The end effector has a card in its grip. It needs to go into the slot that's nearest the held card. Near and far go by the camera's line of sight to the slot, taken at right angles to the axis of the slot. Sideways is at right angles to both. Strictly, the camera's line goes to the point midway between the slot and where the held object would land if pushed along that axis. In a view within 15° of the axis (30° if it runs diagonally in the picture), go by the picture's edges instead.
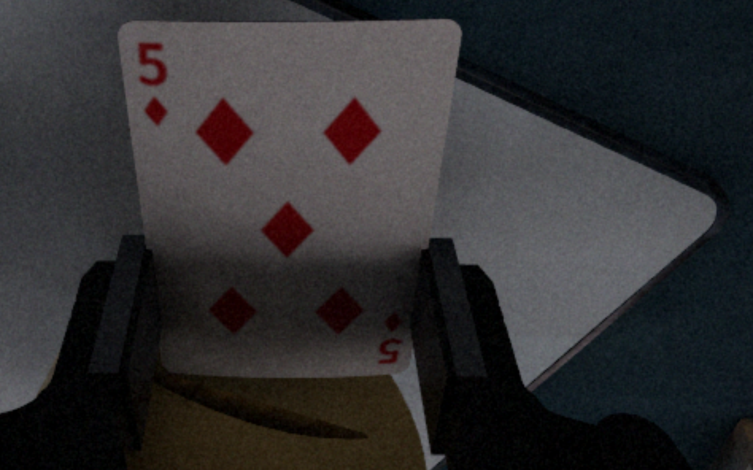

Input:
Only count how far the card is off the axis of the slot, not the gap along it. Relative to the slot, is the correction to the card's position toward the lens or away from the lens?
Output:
Toward the lens
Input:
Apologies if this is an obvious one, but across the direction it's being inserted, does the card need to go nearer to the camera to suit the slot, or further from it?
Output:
nearer
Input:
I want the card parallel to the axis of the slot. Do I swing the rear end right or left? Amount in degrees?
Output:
23° right
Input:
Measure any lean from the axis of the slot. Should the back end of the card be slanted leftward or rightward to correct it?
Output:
It should be slanted rightward.
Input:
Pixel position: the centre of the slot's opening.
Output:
(257, 412)
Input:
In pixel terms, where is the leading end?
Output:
(285, 374)
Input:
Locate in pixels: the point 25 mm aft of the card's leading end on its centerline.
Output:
(286, 294)
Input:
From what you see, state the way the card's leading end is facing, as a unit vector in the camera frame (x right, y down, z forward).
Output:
[0.00, 0.79, 0.61]
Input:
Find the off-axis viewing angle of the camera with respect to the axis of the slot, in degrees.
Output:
42
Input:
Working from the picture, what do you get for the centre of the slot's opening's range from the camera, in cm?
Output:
19.0 cm
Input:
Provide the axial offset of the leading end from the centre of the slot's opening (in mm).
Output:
13.5
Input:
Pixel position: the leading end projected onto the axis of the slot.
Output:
(283, 380)
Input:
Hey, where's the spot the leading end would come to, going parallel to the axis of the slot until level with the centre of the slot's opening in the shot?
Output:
(259, 407)
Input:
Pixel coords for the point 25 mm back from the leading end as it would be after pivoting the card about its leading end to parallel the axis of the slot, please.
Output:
(340, 306)
